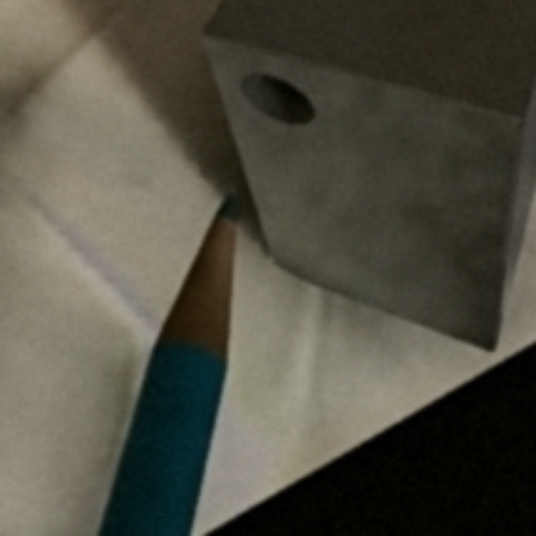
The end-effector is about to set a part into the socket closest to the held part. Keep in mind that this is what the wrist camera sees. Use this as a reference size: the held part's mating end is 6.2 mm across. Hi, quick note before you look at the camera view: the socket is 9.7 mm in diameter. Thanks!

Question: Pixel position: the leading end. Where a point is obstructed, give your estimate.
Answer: [236, 175]

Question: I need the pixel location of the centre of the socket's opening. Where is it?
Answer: [276, 99]

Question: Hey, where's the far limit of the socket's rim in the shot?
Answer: [268, 116]

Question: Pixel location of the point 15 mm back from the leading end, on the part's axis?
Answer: [202, 308]

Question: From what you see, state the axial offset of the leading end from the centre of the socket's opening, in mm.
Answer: 11.4

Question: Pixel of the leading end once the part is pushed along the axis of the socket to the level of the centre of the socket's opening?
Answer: [279, 91]

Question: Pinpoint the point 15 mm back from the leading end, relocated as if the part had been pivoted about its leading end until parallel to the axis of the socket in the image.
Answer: [170, 306]

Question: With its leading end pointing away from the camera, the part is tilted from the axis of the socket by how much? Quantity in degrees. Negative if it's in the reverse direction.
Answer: 11.1

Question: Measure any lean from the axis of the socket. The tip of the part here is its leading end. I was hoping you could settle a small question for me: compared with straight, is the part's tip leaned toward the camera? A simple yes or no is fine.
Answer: No

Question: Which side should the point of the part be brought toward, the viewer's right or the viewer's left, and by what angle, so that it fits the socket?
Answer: The viewer's right, 10.9°

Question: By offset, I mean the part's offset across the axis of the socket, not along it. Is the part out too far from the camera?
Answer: No

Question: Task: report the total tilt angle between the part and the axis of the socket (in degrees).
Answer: 15.5

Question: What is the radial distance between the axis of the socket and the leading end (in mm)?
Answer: 2.0
